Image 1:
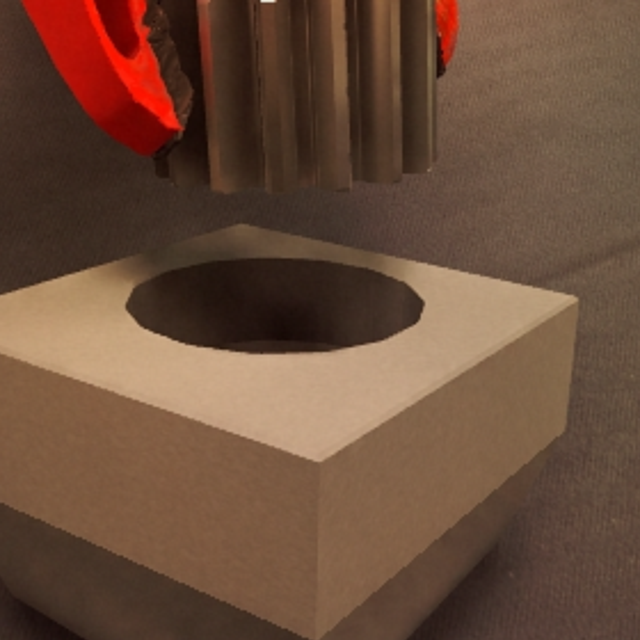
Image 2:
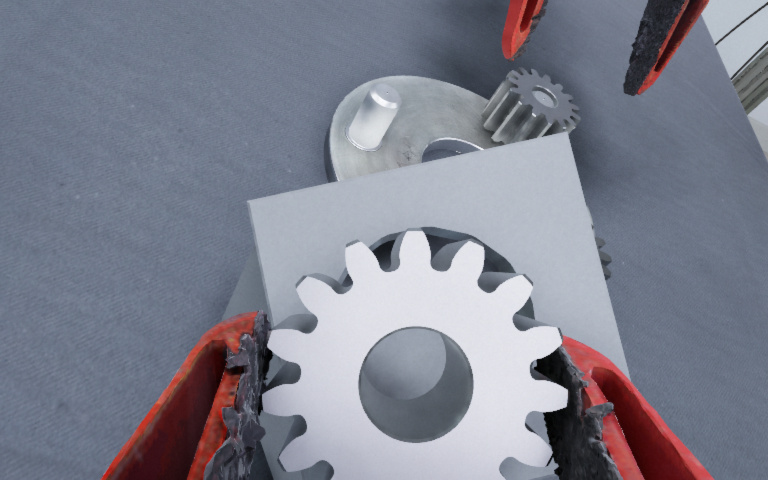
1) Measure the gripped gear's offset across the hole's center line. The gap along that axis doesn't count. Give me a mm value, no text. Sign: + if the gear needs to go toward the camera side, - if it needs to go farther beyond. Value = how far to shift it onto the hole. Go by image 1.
6.1

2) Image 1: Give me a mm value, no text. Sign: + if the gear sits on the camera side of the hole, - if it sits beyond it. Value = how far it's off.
-6.1

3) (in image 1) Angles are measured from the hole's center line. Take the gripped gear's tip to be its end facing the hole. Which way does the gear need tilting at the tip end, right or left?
Left

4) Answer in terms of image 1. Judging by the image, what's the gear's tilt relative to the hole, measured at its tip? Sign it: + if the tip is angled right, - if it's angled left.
4°

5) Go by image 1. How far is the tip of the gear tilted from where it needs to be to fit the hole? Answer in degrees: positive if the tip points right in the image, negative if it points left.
+4°

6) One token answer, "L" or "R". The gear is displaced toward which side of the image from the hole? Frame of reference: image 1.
R

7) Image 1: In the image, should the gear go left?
Yes
